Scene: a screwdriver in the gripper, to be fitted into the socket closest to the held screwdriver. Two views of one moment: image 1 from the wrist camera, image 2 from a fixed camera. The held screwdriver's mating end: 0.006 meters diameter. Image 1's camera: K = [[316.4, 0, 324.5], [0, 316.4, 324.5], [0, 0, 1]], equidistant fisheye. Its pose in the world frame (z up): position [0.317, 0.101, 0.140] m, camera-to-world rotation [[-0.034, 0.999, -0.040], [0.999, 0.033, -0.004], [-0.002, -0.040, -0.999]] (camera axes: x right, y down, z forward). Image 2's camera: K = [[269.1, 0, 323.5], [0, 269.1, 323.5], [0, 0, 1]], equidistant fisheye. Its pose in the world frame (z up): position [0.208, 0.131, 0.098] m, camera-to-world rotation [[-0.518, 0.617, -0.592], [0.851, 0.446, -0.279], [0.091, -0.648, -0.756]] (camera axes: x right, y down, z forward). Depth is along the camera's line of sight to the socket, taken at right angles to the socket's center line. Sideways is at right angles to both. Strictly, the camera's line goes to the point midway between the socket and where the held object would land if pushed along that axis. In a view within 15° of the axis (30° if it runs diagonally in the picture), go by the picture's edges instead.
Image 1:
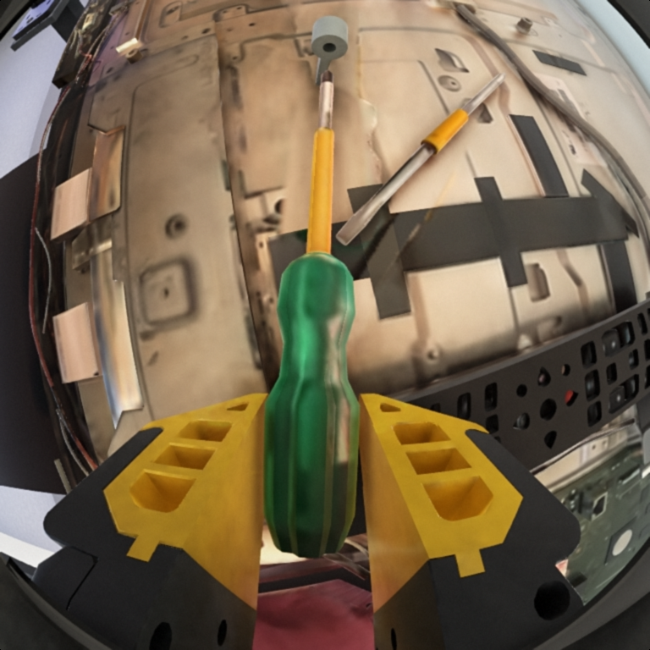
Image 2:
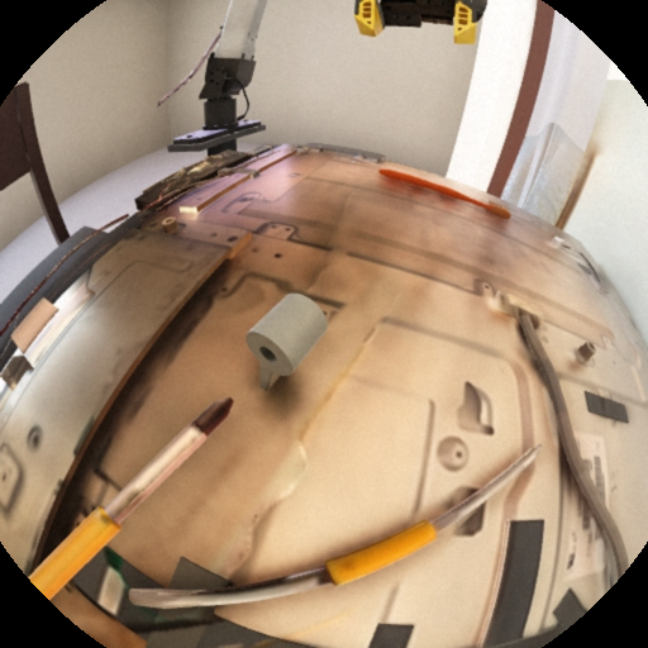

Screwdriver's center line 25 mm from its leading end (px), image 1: (326, 99)
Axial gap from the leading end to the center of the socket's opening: 17 mm
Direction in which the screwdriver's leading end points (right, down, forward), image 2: [0.49, -0.49, 0.72]
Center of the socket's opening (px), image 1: (329, 47)
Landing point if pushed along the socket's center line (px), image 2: (267, 358)
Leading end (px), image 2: (231, 399)

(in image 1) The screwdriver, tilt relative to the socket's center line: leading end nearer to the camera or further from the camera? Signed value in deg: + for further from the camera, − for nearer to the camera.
+10.2

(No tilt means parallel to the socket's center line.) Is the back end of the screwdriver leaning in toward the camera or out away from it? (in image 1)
toward

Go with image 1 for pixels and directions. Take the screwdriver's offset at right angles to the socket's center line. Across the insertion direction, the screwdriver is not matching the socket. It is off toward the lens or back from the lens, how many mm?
Back from the lens, 3 mm.

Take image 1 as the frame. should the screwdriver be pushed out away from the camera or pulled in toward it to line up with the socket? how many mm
pulled in toward the camera, 3 mm
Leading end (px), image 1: (327, 71)
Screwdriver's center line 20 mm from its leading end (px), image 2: (181, 447)
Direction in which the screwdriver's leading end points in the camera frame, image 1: [0.03, -0.98, 0.22]
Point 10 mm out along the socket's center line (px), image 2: (247, 378)
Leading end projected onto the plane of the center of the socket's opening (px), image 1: (328, 51)
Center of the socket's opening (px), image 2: (268, 354)
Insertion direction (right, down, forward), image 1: [0.03, -1.00, 0.04]
